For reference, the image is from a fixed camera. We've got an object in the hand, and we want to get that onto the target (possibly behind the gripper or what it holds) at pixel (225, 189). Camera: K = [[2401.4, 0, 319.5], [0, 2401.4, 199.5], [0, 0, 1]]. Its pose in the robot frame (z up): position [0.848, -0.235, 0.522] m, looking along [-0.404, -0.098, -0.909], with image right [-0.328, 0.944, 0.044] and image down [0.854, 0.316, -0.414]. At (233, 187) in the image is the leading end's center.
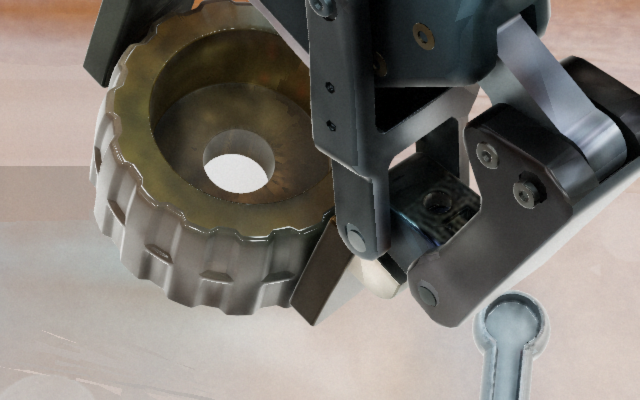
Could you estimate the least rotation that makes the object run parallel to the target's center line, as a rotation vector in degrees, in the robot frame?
[4, 5, 0]
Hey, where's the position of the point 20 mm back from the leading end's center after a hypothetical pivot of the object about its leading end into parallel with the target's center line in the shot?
(234, 146)
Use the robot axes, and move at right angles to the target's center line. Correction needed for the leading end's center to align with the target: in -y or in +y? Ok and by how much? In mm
2.2 mm -y
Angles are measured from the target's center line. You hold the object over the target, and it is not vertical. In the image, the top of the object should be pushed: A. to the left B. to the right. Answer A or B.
A
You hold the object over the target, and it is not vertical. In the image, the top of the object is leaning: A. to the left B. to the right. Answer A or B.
B
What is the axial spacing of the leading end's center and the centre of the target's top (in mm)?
5.6
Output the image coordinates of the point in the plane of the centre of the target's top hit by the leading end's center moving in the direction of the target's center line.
(232, 198)
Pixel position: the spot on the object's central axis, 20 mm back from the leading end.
(243, 142)
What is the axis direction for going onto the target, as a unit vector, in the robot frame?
[0.00, 0.00, -1.00]
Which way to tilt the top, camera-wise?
Toward the camera.
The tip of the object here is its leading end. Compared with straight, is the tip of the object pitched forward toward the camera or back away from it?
The tip is pitched forward toward the camera.
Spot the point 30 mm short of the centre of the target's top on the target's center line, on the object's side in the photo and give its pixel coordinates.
(226, 128)
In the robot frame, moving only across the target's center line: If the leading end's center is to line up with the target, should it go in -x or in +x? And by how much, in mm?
1.3 mm -x
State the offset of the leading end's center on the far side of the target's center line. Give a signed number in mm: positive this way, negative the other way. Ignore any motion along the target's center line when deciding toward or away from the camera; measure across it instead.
-2.0
